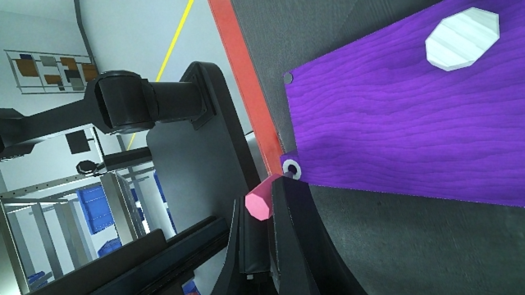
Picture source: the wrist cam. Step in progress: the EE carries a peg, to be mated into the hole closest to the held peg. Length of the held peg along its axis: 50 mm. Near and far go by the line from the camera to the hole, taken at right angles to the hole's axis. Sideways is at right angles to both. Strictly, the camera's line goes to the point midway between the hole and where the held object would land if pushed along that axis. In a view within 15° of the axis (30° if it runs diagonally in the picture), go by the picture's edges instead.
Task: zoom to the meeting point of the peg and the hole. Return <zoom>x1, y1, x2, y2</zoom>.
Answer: <zoom>230, 100, 330, 200</zoom>
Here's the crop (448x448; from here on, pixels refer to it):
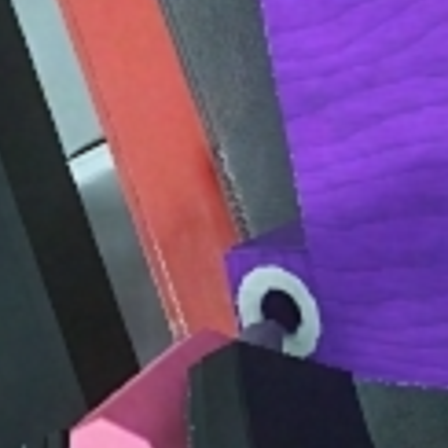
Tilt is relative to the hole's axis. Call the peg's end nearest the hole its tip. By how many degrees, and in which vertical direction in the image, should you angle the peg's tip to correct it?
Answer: 9° down
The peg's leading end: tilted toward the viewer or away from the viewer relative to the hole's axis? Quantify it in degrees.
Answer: 6 degrees away
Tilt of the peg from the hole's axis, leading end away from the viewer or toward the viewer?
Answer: away
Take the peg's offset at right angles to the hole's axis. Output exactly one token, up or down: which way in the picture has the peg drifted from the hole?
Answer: down
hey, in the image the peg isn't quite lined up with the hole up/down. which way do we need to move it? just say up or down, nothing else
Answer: up
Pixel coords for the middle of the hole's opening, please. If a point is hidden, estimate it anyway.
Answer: [277, 313]
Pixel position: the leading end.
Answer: [275, 330]
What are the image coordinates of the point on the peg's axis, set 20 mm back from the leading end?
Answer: [223, 380]
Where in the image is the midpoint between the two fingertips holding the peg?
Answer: [172, 408]
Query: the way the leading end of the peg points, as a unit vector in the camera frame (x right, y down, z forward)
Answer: [0.56, -0.32, 0.76]
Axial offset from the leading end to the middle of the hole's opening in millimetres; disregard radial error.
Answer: 4 mm
